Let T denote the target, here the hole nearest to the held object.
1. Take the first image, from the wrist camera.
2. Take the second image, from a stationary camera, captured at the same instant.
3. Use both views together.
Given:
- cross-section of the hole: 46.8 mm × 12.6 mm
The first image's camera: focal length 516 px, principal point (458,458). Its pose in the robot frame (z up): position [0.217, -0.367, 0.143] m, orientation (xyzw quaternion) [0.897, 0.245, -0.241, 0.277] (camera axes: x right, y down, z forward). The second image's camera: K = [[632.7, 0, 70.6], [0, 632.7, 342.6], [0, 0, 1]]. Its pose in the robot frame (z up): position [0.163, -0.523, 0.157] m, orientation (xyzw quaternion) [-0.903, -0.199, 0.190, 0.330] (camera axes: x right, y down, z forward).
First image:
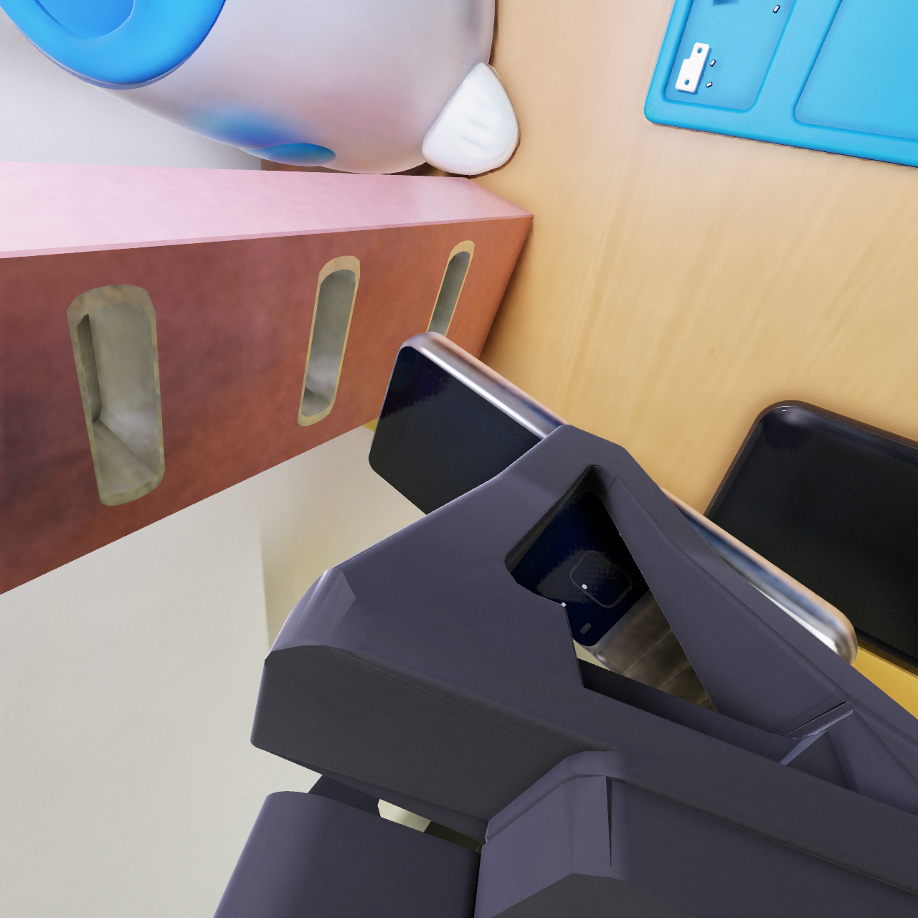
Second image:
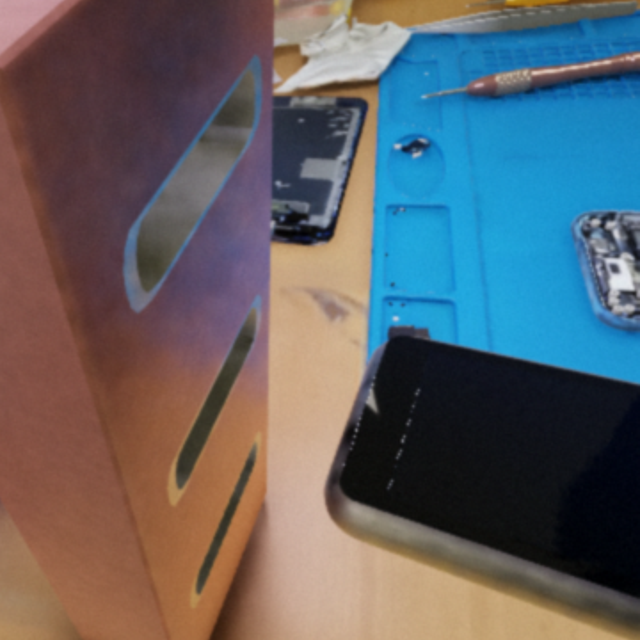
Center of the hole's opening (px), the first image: (327,349)
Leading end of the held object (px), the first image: (390,396)
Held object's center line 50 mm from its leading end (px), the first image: (544,515)
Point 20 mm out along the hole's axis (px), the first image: (378,387)
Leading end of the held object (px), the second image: (347,419)
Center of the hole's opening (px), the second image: (219,393)
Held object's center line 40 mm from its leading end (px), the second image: (607,492)
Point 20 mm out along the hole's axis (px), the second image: (317,420)
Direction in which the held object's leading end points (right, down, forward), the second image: [-0.84, -0.24, 0.49]
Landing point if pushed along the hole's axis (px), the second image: (221,384)
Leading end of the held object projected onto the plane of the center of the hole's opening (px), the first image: (323,347)
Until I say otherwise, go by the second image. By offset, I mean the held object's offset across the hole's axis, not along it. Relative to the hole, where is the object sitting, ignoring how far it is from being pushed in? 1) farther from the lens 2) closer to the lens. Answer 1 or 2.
2
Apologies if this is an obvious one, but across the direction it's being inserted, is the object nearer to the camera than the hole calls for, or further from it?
nearer
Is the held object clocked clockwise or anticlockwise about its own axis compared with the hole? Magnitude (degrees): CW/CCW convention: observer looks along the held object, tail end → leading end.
0 degrees
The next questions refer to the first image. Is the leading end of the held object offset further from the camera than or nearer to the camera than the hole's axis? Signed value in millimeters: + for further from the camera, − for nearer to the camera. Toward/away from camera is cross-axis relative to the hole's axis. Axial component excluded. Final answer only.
-1.9
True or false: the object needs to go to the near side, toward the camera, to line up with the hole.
False
